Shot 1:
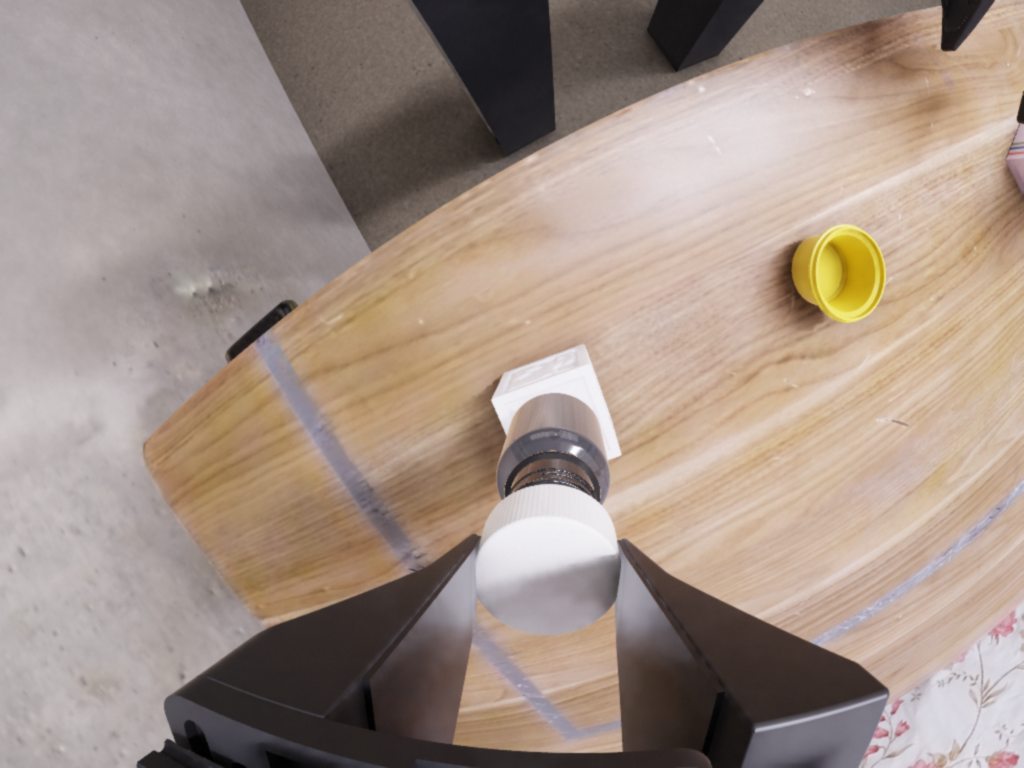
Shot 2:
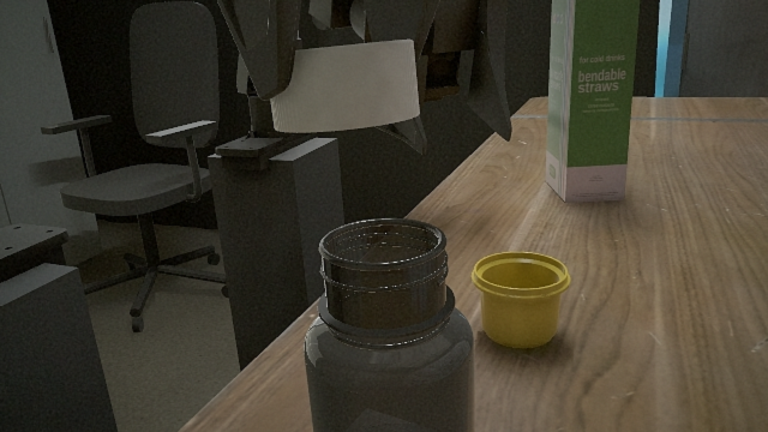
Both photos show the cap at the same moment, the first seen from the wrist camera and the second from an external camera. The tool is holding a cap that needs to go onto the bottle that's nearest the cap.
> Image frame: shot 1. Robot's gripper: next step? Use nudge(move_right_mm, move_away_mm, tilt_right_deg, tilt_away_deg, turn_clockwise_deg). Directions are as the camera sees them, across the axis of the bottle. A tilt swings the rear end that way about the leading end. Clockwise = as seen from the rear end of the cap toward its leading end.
nudge(0.3, 11.7, 0, 4, 0)
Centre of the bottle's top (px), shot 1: (551, 521)
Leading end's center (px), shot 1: (548, 543)
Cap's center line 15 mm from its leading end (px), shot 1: (547, 574)
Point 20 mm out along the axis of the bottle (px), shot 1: (549, 555)
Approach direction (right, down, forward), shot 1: [0.10, -0.28, 0.96]
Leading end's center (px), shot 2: (347, 120)
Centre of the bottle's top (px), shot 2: (382, 238)
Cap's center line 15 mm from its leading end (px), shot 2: (340, 60)
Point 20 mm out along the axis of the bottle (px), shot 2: (377, 163)
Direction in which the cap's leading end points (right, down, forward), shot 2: [0.10, 0.96, 0.27]
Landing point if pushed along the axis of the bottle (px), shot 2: (355, 227)
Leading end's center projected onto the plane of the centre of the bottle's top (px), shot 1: (551, 492)
